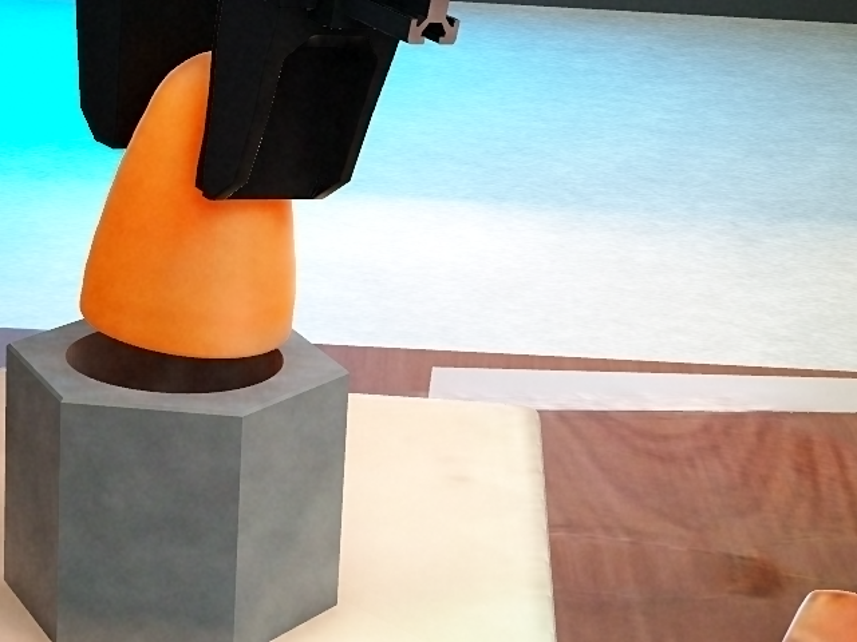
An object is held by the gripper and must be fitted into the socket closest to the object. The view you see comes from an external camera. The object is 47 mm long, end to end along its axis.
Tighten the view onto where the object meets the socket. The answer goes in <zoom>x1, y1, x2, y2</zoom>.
<zoom>60, 120, 440, 500</zoom>
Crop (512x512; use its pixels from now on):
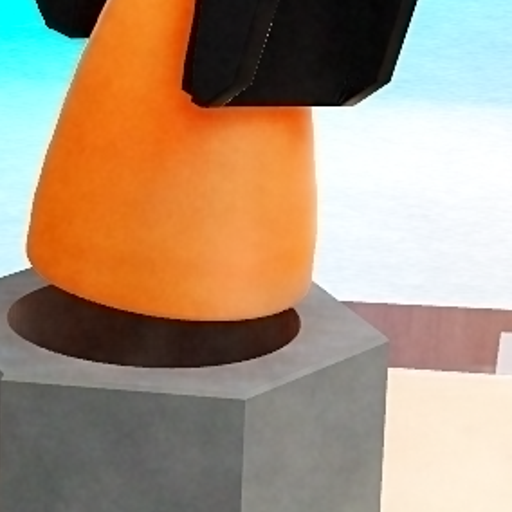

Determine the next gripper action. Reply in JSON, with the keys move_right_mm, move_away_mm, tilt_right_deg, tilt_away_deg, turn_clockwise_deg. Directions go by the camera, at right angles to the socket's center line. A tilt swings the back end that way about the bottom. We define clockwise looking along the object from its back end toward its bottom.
{"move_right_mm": -1.4, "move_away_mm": 0.5, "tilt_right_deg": -5, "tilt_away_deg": 2, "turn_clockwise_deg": 0}
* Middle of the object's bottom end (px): (170, 269)
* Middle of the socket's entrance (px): (157, 318)
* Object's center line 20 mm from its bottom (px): (190, 119)
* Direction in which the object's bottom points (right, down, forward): [-0.15, 0.93, 0.33]
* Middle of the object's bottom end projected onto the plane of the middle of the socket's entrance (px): (169, 319)
